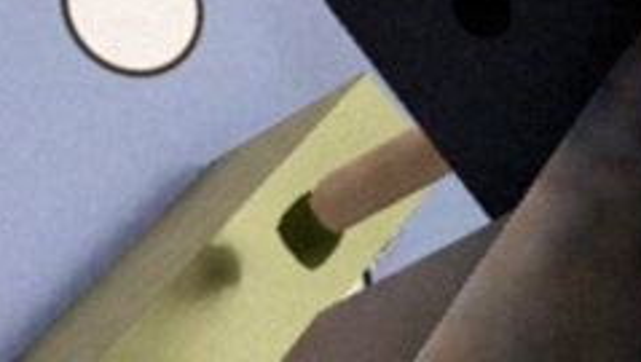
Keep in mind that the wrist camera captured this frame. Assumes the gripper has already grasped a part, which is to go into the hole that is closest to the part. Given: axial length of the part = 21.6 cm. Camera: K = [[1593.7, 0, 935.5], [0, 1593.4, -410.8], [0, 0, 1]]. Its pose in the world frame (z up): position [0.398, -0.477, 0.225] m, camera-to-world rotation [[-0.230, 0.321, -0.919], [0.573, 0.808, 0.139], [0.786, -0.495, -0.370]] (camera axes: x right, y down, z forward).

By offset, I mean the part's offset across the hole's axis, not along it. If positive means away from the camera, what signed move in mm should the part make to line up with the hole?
+11 mm
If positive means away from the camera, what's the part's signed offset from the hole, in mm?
-11 mm
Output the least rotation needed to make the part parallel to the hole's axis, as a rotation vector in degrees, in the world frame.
[1, 3, 0]
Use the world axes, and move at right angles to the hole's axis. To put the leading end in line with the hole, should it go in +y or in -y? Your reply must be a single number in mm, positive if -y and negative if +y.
-5
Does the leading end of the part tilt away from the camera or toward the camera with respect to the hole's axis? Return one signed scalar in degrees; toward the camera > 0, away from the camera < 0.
4
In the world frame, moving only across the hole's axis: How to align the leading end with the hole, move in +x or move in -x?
-x
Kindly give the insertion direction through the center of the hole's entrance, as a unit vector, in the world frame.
[0.00, 0.00, -1.00]
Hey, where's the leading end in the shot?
(330, 204)
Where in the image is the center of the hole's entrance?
(310, 230)
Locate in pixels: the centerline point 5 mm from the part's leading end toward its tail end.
(359, 189)
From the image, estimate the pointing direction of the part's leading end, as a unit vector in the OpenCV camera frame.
[-0.81, 0.49, 0.31]
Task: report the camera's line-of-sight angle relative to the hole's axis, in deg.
40 degrees
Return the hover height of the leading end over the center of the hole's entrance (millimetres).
17 mm
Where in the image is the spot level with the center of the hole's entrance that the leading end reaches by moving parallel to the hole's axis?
(240, 253)
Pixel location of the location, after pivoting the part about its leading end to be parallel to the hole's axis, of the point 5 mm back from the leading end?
(357, 189)
